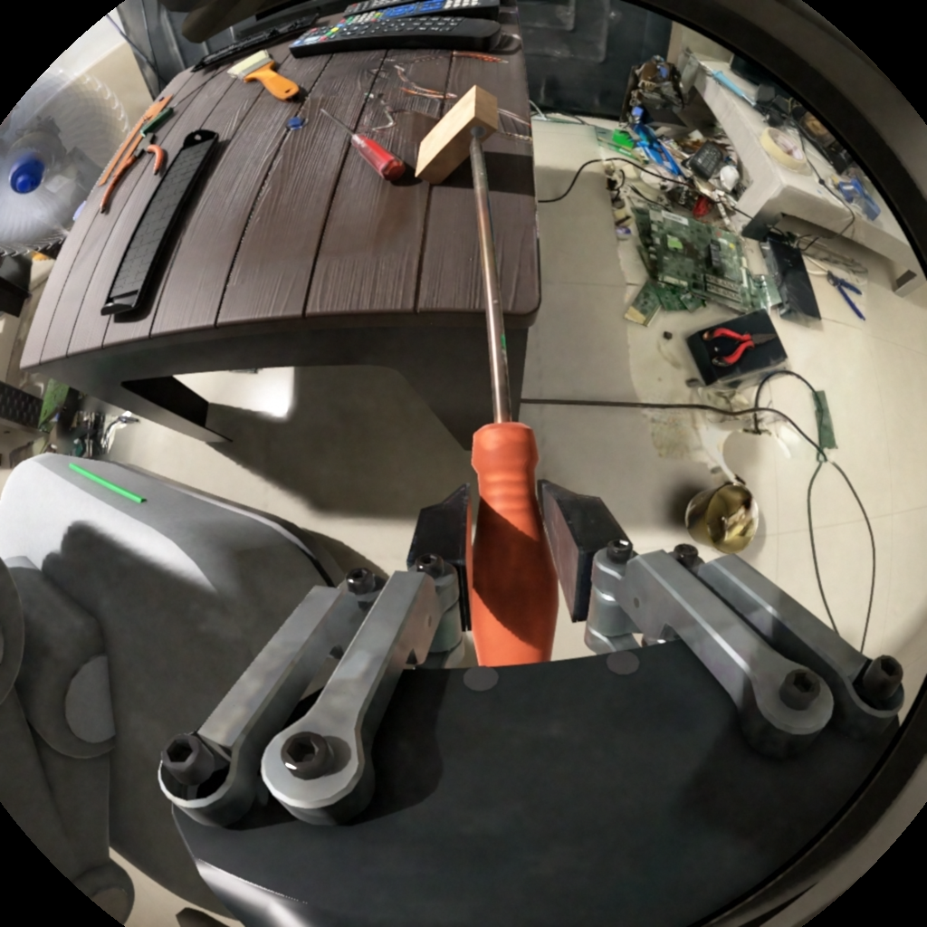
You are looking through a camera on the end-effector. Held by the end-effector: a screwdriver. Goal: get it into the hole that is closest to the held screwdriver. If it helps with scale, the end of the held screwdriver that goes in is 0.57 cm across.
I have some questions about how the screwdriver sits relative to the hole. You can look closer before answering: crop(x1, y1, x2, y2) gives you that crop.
crop(430, 90, 530, 190)
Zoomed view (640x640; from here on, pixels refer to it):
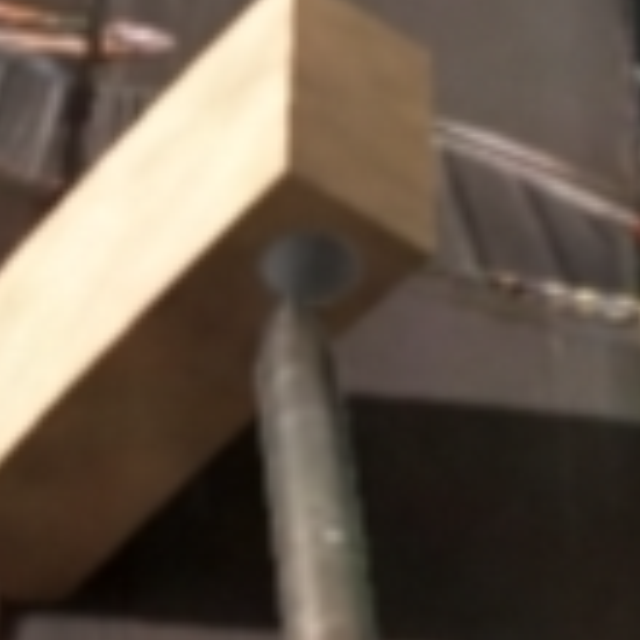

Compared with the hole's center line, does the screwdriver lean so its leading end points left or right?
Left

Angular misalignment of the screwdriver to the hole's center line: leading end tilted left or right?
Left

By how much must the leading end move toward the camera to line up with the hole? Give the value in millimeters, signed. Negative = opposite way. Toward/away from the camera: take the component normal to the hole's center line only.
0.6

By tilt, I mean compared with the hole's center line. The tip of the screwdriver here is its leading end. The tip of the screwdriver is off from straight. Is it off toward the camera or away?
toward

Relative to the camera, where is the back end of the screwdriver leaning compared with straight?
Away from the camera

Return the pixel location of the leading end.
[287, 292]

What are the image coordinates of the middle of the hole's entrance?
[309, 267]

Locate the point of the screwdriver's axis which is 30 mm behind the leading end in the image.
[321, 547]

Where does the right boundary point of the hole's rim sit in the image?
[356, 269]

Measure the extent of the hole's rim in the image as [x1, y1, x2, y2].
[263, 233, 356, 299]

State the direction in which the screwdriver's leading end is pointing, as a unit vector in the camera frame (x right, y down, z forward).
[-0.06, -1.00, 0.07]

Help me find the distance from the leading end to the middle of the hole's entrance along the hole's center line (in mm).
3.0 mm

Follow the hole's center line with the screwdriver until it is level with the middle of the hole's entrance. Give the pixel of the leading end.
[288, 271]
